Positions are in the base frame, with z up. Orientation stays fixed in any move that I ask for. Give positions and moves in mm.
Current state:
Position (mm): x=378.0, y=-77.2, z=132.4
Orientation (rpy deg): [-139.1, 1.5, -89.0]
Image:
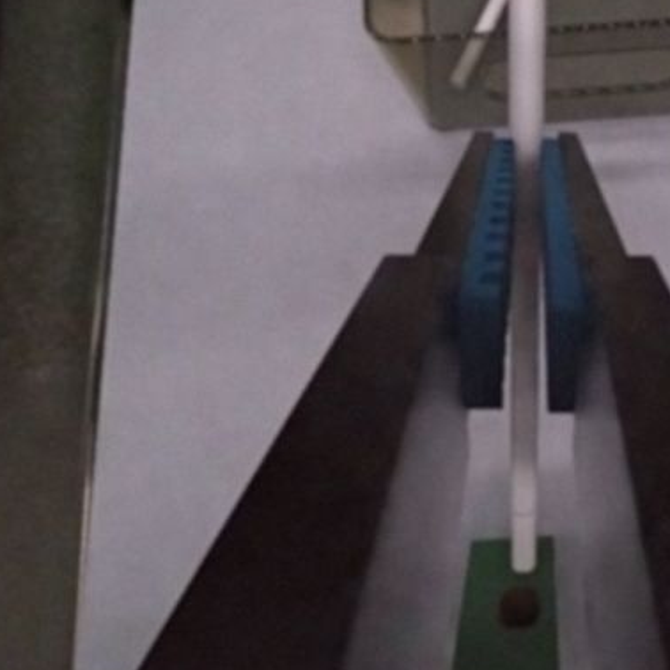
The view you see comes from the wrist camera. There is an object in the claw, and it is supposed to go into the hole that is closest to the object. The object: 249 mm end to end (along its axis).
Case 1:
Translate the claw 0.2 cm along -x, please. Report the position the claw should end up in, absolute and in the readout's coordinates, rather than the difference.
x=376.0, y=-77.2, z=132.4
